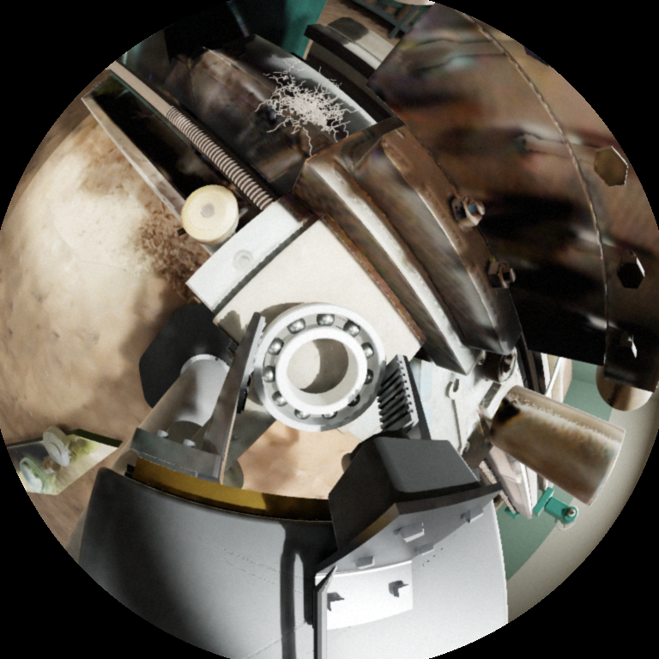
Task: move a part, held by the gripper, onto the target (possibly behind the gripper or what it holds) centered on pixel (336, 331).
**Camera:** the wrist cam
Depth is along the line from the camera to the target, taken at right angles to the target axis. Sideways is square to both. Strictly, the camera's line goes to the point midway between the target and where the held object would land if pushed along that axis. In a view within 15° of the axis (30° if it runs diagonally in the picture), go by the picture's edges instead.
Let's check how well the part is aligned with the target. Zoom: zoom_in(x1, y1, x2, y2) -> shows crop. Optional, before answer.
zoom_in(100, 130, 490, 520)
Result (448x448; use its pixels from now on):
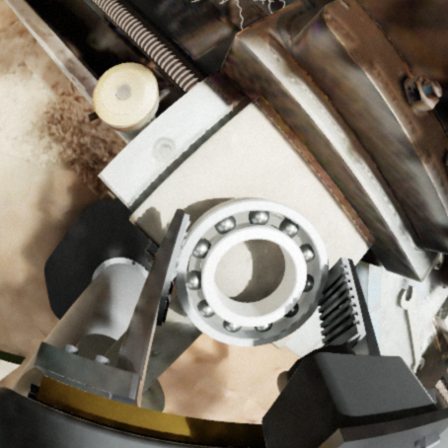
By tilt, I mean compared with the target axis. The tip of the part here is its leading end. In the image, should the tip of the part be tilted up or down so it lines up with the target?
down
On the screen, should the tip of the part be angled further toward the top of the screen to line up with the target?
No
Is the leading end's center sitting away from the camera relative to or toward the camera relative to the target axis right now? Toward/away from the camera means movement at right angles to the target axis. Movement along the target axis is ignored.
Toward
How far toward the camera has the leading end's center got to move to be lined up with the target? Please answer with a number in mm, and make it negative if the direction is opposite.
-5
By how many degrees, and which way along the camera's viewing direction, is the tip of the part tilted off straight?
3° away from the camera
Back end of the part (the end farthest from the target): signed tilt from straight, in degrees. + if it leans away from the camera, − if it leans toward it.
-3°
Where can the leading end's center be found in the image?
[249, 268]
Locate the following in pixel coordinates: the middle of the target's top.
[271, 231]
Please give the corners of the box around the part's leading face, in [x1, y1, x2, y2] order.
[177, 197, 314, 329]
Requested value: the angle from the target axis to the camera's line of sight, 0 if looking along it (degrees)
22
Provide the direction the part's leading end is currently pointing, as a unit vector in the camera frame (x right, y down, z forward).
[-0.23, -0.17, 0.96]
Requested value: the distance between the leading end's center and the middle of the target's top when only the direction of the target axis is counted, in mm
13
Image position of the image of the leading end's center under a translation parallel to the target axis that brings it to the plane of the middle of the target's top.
[243, 262]
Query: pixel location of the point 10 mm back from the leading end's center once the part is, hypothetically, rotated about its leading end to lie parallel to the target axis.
[255, 274]
